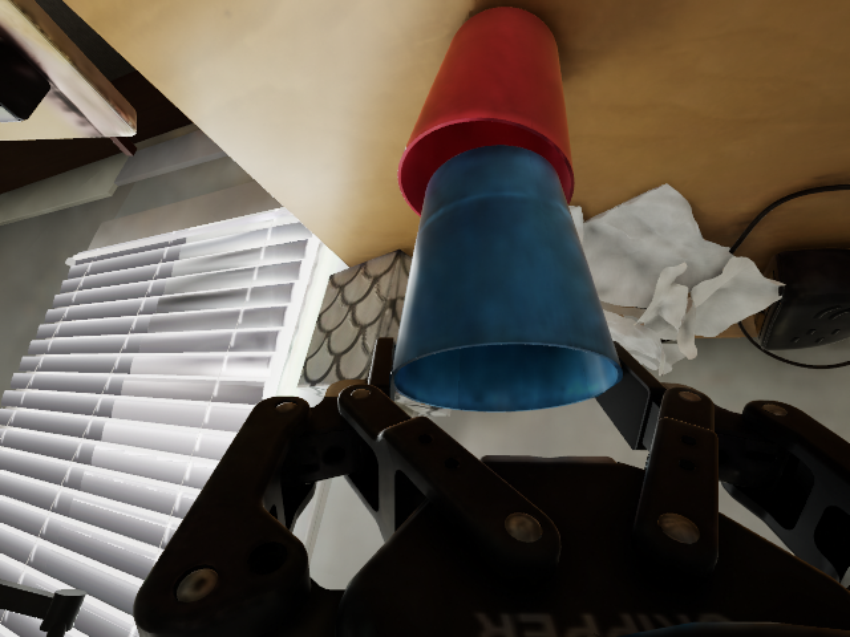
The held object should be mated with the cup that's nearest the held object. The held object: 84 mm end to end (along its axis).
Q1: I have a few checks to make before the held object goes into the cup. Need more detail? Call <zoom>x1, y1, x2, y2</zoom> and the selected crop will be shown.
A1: <zoom>320, 0, 770, 450</zoom>
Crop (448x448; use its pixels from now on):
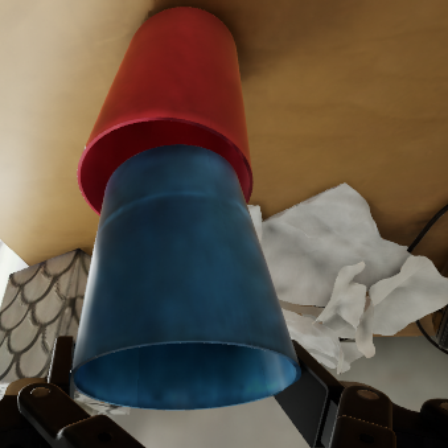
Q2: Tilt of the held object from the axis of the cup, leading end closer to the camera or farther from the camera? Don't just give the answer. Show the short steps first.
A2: If it were straight, the held object would be seen about 50° from end-on
It's seen about 49° from end-on
Its tail end leans 50 - 49 = 1° closer to the camera, so its leading end points farther from the camera
=> farther
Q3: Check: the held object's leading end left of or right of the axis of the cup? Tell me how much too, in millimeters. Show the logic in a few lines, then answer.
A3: Leading end at x=170, y=195, cup at x=161, y=189
Gap along the axis ≈ 6.2 mm
Pushed straight in, it lands at x=171, y=184
Its miss has a component of 9.2 px right
Scale that way ≈ 2.28 px/mm
Offset = 9.2 / 2.28 = 4.0 mm
=> right, 4.0 mm
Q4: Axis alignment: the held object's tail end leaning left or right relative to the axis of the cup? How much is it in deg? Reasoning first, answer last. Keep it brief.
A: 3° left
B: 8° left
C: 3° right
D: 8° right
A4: Leading end at x=170, y=195
50 mm back along its center line: x=176, y=298
If it were straight, that would be at x=156, y=298
The difference has a component of 19.4 px right
At about 2.64 px/mm, that's 19.4 / 2.64 = 7.3 mm
Its tail end leans asin(7.3 / 50) = 8° that way, so its leading end points left
=> D
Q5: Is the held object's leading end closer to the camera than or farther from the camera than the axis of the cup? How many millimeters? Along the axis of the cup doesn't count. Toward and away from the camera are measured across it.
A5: closer, 3.7 mm
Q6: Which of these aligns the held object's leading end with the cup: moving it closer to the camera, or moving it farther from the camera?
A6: farther
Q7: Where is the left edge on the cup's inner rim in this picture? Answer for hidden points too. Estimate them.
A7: x=80, y=180
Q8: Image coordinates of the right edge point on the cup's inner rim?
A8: x=246, y=198
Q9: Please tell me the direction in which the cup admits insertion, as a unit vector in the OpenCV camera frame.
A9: [0.17, -0.90, 0.40]
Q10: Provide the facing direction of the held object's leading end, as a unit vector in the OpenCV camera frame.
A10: [0.02, -0.90, 0.44]
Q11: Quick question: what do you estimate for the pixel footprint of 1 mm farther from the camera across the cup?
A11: 1.5
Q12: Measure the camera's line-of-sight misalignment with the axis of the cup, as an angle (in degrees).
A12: 49°
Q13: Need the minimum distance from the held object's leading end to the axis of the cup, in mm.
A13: 5.4 mm
